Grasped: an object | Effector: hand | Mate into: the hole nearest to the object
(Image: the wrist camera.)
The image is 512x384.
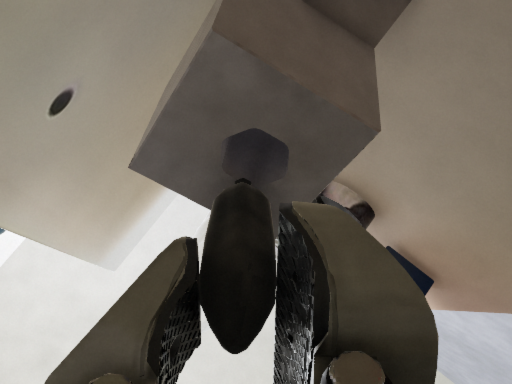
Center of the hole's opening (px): (254, 158)
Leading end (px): (243, 185)
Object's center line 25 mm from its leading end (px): (240, 244)
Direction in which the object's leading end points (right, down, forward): [0.01, -0.61, 0.79]
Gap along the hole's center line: 4.8 mm
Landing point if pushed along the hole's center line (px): (245, 175)
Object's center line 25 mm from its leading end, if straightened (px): (229, 248)
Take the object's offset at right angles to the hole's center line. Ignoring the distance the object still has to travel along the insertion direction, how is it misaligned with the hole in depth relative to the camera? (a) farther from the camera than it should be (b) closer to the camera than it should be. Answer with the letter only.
a
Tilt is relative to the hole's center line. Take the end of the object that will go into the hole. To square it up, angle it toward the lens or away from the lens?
Toward the lens
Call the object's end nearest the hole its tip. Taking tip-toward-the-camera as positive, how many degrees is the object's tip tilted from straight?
-5 degrees
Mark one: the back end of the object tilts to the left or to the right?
right
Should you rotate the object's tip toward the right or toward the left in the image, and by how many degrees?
Toward the right, 6°
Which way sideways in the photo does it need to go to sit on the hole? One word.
right
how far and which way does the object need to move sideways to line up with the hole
1.7 mm right
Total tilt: 7°
